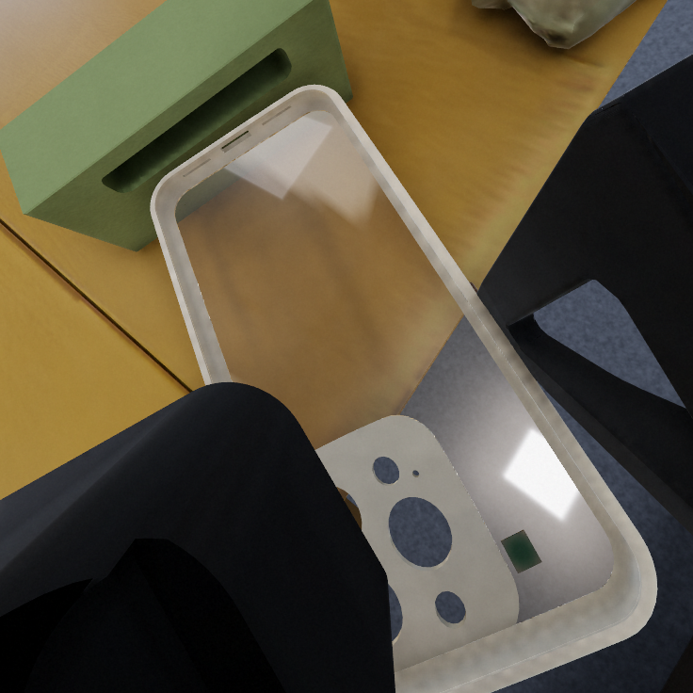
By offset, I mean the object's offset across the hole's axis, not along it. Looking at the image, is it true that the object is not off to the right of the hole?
No
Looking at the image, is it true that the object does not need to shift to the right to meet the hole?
Yes
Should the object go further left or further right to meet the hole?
left
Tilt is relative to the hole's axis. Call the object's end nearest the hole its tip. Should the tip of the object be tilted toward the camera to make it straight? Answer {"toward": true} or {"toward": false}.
{"toward": true}
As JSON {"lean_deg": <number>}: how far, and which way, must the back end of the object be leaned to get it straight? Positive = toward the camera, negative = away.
{"lean_deg": -5}
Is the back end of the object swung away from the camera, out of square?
No
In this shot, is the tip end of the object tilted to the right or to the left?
It's tilted to the right.
